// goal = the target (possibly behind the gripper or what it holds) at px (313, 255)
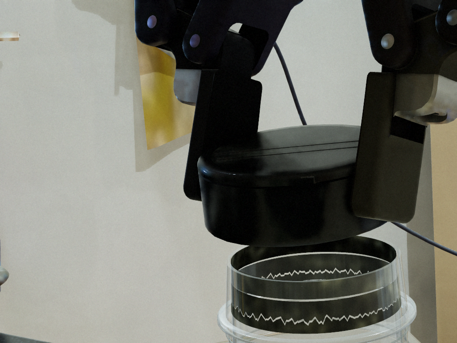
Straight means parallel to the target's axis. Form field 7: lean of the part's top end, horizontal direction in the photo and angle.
Left, 3°

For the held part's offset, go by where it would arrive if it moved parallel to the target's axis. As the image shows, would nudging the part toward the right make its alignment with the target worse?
No

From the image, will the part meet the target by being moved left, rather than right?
No

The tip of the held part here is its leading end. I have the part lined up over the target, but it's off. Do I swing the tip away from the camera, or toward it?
Toward the camera.

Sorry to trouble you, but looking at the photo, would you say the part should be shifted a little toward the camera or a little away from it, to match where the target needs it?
toward

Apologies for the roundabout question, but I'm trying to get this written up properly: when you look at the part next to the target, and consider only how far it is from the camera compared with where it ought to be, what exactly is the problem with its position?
It's too far from the camera
